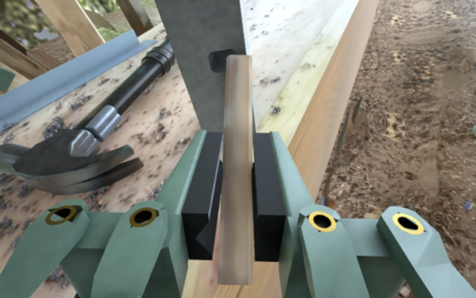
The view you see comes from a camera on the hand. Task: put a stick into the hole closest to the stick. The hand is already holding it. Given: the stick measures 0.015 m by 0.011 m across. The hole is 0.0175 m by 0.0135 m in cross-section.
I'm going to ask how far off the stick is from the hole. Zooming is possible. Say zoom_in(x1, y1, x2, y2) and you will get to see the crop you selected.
zoom_in(180, 20, 300, 140)
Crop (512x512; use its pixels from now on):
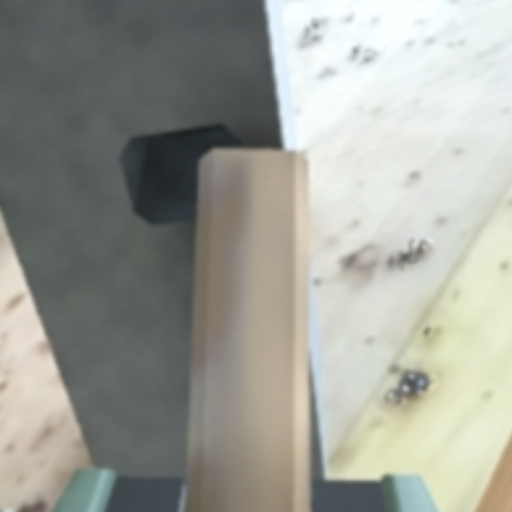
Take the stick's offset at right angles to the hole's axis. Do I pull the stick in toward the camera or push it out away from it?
Push it out away from the camera, 2.7 mm.
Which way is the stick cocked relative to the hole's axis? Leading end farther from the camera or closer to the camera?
Closer
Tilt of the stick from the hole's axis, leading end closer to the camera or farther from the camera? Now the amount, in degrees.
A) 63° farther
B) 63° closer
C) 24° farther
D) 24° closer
D
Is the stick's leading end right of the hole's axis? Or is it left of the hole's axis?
Right
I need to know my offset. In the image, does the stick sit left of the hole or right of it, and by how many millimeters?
Right of it, 9.7 mm
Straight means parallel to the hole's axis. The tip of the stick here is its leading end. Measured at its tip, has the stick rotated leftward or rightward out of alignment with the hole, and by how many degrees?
Leftward, 2°
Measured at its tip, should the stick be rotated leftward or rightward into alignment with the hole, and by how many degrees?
Rightward, 2°
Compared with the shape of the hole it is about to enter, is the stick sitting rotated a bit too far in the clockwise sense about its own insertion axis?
Yes
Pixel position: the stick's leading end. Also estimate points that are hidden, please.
(254, 177)
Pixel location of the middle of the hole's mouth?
(185, 177)
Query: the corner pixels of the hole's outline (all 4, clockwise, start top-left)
(114, 139), (238, 121), (252, 212), (137, 227)
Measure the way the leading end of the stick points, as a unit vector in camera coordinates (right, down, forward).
[0.02, -0.95, 0.31]
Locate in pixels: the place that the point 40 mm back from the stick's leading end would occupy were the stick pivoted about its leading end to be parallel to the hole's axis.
(249, 347)
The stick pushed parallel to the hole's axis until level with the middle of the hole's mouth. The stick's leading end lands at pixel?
(254, 166)
